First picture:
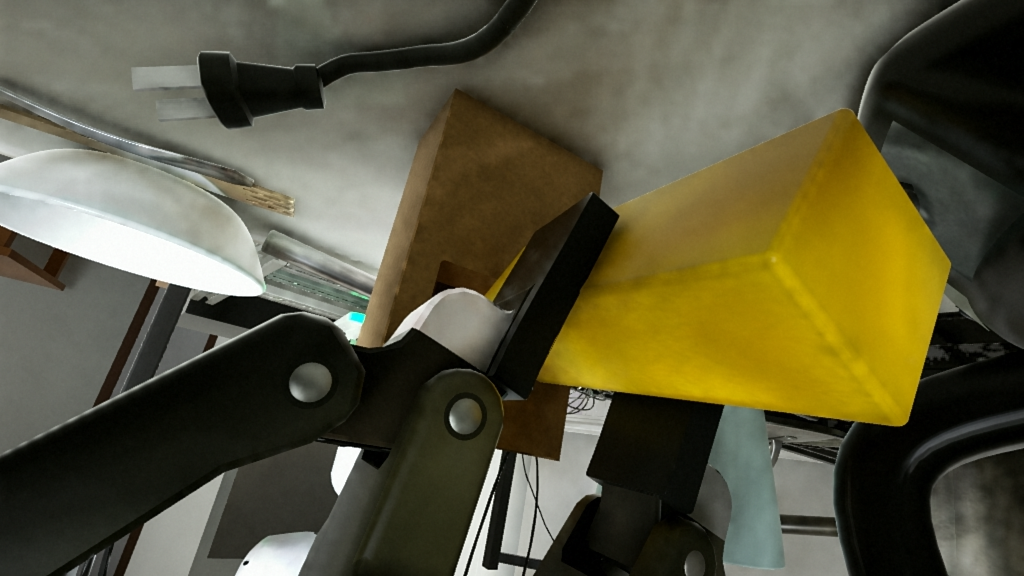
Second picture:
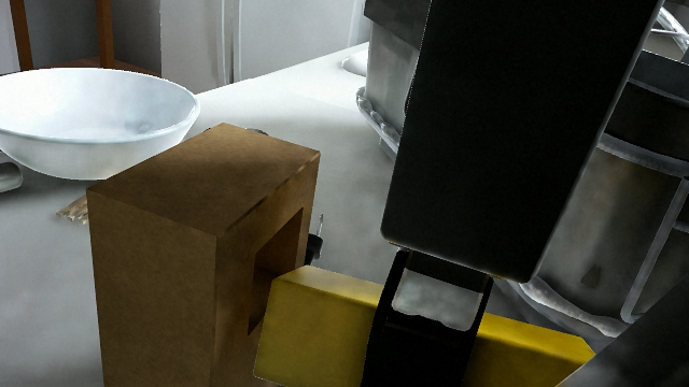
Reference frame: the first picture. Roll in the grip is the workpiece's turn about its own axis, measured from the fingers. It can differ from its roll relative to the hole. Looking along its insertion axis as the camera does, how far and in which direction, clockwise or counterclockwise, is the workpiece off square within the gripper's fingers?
It's 6° clockwise off square in the fingers.
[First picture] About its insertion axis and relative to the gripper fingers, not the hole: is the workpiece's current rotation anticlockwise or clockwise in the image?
clockwise
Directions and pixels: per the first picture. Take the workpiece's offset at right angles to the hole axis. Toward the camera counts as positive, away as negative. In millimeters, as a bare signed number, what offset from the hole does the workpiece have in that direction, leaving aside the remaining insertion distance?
-12.9
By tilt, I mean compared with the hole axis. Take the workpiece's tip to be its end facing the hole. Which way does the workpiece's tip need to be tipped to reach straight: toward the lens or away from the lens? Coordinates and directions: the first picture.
Toward the lens, by 4°.
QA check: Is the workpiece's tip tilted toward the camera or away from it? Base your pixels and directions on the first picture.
The tip is tilted 4° away from the camera.
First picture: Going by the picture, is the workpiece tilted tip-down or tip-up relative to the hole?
tip-up
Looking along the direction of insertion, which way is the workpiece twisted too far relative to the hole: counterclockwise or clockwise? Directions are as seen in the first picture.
clockwise
